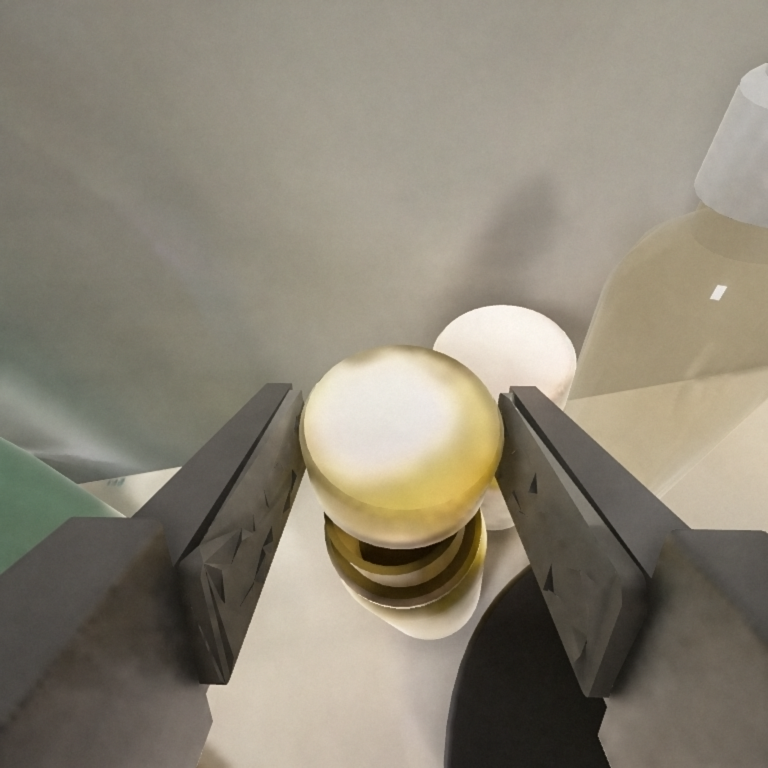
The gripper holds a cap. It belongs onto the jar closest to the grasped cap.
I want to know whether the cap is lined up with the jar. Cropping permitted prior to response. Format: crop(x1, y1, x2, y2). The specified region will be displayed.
crop(280, 330, 580, 630)
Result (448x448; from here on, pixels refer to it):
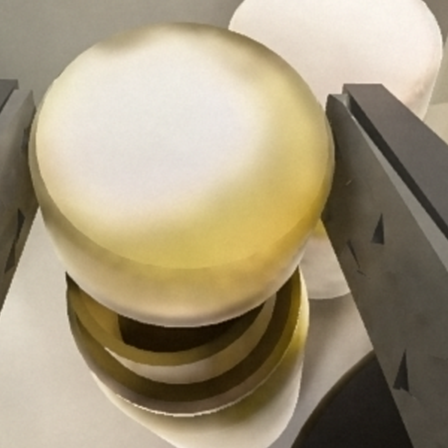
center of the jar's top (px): x=167, y=250
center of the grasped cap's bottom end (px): x=177, y=192
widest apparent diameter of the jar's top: 216 px
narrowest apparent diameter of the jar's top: 205 px
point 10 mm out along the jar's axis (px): x=153, y=218
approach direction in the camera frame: [0.17, 0.59, 0.79]
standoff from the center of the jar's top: 5.6 mm
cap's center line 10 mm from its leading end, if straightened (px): x=164, y=152
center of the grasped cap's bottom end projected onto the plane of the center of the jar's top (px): x=183, y=211
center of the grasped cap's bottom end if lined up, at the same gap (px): x=160, y=233
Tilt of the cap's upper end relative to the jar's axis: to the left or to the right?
right
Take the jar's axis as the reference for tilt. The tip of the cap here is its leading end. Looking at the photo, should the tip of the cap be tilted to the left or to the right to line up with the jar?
To the right.
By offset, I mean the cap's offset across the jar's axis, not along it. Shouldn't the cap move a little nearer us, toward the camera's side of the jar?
Yes
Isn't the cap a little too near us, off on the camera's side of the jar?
No
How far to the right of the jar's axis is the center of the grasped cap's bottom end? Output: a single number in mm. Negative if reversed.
3.6
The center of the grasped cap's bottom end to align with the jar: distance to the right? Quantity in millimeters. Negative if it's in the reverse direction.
-3.6
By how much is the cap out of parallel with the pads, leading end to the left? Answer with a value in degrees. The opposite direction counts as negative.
0
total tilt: 10°
